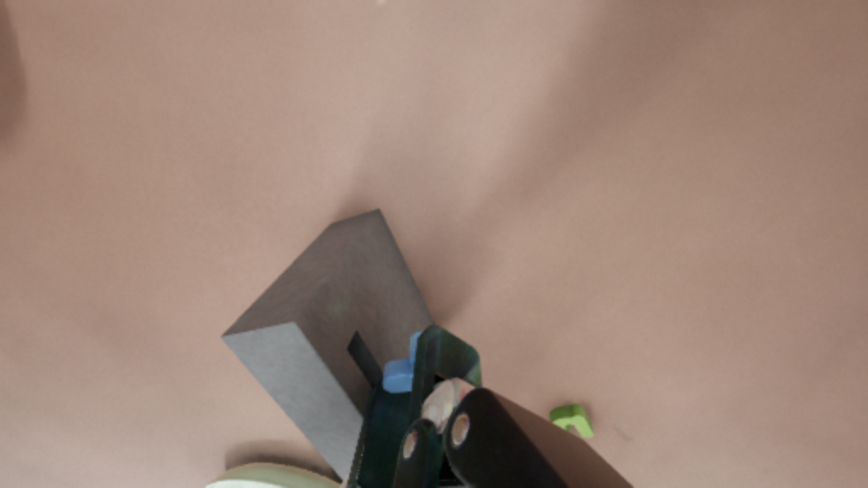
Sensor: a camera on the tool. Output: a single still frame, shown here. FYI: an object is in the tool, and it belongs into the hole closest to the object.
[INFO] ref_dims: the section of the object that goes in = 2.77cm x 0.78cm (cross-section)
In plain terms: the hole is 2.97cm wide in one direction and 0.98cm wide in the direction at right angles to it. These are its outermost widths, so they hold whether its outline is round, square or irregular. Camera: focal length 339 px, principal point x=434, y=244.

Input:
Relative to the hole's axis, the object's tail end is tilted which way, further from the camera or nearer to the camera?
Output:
Further
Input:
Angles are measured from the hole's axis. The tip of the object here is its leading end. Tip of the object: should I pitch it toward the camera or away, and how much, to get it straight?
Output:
Away, 16.0°
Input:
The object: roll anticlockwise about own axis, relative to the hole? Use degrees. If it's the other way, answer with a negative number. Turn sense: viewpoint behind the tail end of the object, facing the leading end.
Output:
-0.6
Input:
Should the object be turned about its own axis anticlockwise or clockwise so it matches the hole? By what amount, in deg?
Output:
Anticlockwise, 0.6°
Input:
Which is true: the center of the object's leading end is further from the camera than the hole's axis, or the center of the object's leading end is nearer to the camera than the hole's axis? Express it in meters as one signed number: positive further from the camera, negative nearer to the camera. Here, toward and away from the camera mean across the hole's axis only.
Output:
-0.005
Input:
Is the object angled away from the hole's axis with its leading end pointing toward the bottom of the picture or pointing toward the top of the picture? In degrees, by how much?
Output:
Down, 0.8°
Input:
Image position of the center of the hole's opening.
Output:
x=369, y=366
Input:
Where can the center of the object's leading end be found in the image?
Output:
x=383, y=377
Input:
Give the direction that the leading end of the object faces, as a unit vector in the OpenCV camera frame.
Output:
[-0.98, 0.17, 0.06]
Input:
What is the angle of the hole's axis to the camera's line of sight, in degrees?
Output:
57.6°
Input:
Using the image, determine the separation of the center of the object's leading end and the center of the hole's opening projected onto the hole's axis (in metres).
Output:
0.009 m
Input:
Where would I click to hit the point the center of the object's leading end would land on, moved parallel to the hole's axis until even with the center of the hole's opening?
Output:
x=362, y=380
